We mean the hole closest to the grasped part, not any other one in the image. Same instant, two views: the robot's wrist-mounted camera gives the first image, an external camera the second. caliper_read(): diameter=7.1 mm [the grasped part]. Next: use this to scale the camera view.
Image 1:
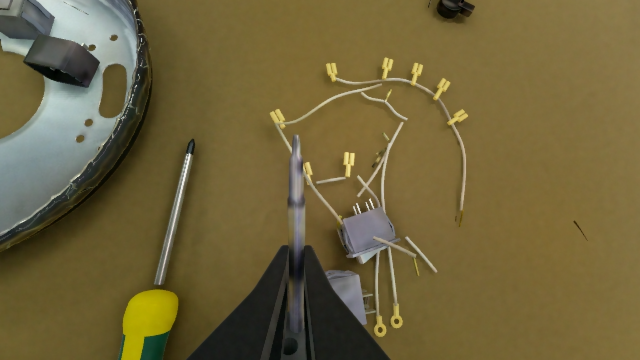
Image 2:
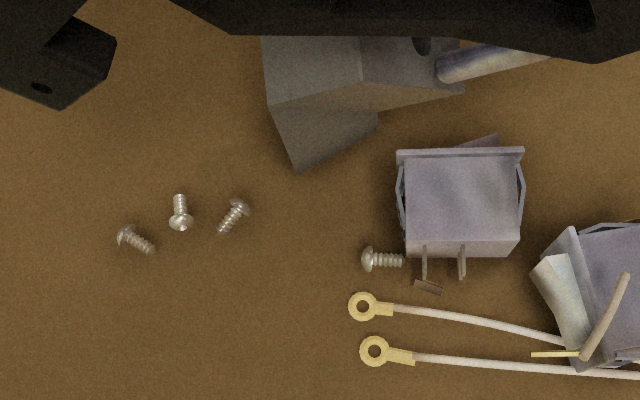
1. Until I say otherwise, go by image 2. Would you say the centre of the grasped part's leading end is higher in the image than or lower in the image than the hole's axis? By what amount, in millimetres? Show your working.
Leading end at (441, 69), hole at (421, 38)
Gap along the axis ≈ 0.4 mm
Pushed straight in, it lands at (439, 69)
Its miss has a component of 35.3 px toward the bottom of the picture
Scale that way ≈ 4.43 px/mm
Offset = 35.3 / 4.43 = 8.0 mm
Answer: 8.0 mm lower

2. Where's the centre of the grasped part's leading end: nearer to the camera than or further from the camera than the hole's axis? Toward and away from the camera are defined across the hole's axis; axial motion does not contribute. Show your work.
Image 2: leading end at (441, 69), hole at (421, 38)
Image 1: leading end at (297, 327), hole at (289, 346)
Let g be the gap along the axis, d the offset away from image 2's camera, and s the offset downward in image 2
s ≈ 8.0 mm
In image 2 it looks 2.7 mm out along the axis: 0.86 g + 0.51 d - 0.02 s = 2.7
In image 1 it looks 3.8 mm across the axis (right is positive): -0.56 d + 0.83 s = 3.8
Solving: g = 0.3 mm, d = 5.1 mm
Answer: Further

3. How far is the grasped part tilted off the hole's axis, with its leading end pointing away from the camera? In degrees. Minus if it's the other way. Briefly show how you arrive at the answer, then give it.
Leading end at (441, 69)
10 mm back along its center line: (480, 59)
If it were straight, that would be at (480, 59)
The difference has a component of 0.3 px further from the camera
At about 2.07 px/mm, that's 0.3 / 2.07 = 0.1 mm
Its rear end leans asin(0.1 / 10) = 1° that way, so its leading end points nearer to the camera
Answer: -1
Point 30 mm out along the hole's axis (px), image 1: (289, 294)
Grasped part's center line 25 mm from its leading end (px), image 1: (296, 287)
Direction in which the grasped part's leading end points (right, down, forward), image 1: [-0.03, 0.94, 0.34]
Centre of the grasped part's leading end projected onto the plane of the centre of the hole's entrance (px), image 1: (297, 328)
